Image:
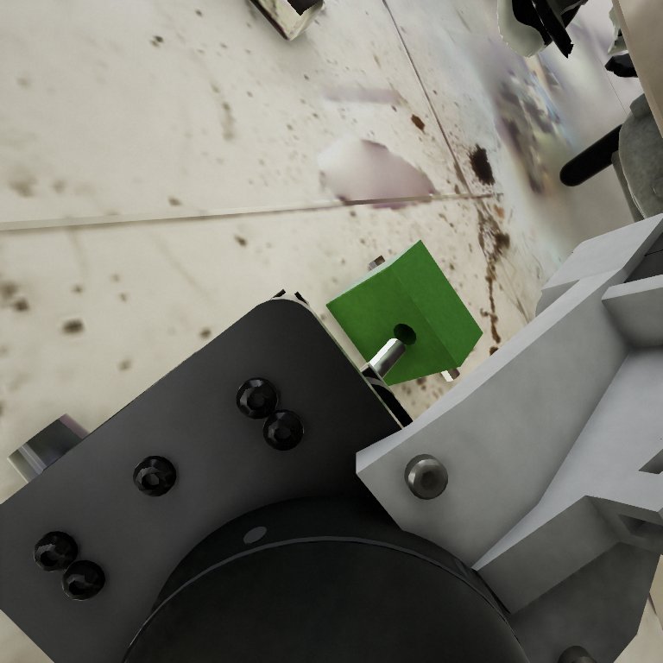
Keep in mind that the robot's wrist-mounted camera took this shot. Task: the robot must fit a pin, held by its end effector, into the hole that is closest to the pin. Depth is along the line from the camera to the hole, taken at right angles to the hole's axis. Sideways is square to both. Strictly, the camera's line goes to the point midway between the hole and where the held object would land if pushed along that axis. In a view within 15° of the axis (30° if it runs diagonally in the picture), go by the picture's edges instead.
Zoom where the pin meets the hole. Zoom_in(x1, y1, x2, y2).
zoom_in(360, 290, 460, 390)
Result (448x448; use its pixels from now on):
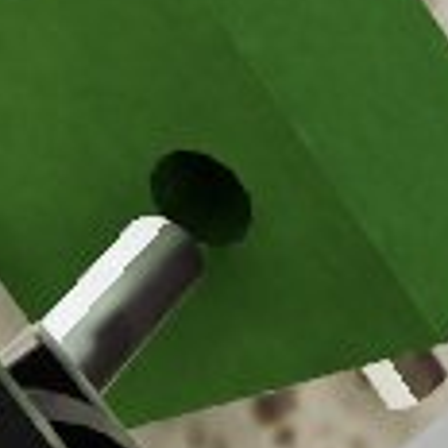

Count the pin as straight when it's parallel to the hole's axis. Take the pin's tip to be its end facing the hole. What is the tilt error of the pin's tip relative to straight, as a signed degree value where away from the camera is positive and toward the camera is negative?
-4°

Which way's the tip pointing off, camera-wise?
Toward the camera.

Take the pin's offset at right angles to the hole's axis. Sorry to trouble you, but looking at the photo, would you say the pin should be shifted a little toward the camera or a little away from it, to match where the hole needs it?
toward

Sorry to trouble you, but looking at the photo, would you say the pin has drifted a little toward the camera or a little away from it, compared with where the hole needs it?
away
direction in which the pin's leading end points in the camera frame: [0.60, -0.56, 0.57]
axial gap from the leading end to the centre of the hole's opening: 1 mm
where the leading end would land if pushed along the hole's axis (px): [173, 243]
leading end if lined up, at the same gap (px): [193, 206]
